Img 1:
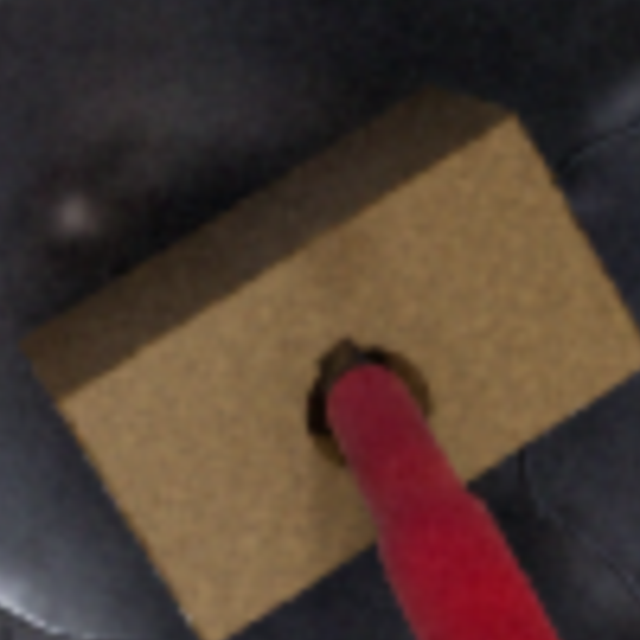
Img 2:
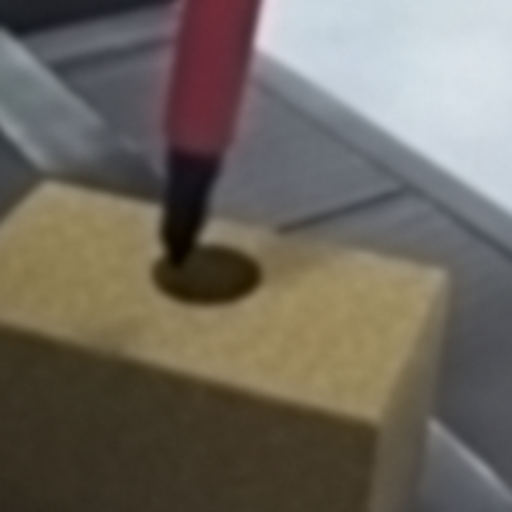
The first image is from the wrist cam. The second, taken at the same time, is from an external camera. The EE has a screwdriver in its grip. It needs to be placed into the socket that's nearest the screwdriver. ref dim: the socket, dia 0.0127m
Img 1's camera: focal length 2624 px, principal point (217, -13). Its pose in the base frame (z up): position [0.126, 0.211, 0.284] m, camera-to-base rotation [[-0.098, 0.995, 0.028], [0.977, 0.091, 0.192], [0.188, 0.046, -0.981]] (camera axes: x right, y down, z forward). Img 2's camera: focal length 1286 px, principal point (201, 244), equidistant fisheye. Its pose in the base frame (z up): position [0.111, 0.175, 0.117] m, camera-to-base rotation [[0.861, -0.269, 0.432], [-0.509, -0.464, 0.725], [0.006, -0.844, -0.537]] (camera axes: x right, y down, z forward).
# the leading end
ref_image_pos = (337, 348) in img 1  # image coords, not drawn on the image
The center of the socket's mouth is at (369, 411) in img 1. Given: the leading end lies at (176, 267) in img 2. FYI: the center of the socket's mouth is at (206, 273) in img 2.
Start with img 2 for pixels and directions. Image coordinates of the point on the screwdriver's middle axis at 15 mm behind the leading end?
(199, 139)
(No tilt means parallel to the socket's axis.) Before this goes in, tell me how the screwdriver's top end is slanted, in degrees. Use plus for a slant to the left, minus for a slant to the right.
-9°
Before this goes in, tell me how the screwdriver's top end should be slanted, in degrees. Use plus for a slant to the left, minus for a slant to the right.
+9°
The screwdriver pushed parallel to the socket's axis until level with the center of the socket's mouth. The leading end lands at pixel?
(176, 316)
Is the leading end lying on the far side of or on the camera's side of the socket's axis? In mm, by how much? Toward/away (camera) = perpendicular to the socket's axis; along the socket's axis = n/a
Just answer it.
Camera's side, 8 mm
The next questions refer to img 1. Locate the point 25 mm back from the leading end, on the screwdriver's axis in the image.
(384, 443)
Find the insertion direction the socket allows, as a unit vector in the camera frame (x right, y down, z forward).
[-0.19, -0.05, 0.98]
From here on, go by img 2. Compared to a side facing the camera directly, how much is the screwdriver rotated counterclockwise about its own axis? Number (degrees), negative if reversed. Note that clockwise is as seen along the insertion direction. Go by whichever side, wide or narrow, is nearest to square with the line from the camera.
-8
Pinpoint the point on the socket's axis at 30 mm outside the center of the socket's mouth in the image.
(208, 26)
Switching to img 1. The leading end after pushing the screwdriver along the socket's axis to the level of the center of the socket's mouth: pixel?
(322, 336)
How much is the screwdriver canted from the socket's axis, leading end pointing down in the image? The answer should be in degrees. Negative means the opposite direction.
-8
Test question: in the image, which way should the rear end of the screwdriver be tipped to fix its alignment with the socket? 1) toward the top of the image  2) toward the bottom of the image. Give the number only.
1
